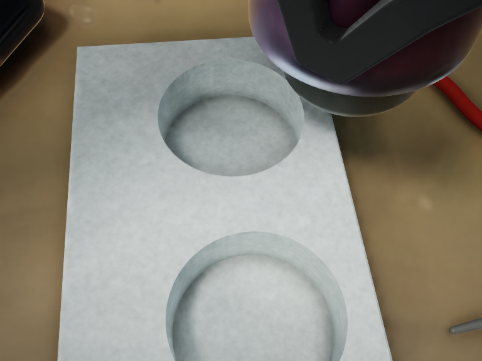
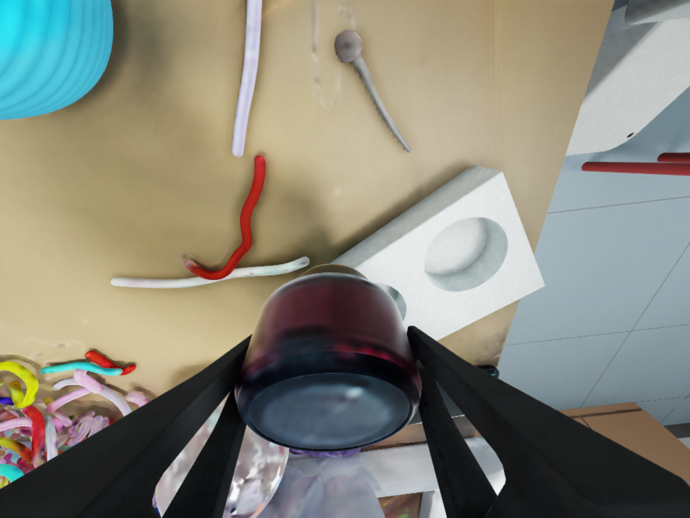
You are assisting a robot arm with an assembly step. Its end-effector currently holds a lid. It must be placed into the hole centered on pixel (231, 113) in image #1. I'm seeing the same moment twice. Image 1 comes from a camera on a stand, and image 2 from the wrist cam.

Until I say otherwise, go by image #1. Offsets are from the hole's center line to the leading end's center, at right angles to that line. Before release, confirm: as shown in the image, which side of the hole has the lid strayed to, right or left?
Right

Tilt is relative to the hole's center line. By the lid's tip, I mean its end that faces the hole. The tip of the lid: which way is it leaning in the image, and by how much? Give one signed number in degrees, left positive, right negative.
-4.1°

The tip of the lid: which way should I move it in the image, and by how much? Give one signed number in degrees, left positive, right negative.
4.1°

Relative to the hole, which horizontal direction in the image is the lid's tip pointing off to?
Right

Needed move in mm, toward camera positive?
14.2 mm

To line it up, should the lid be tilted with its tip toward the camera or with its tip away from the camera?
Tilt it 1.8° with its tip away from the camera.

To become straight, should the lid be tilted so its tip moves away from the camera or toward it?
It should be tilted so its tip moves away from the camera.
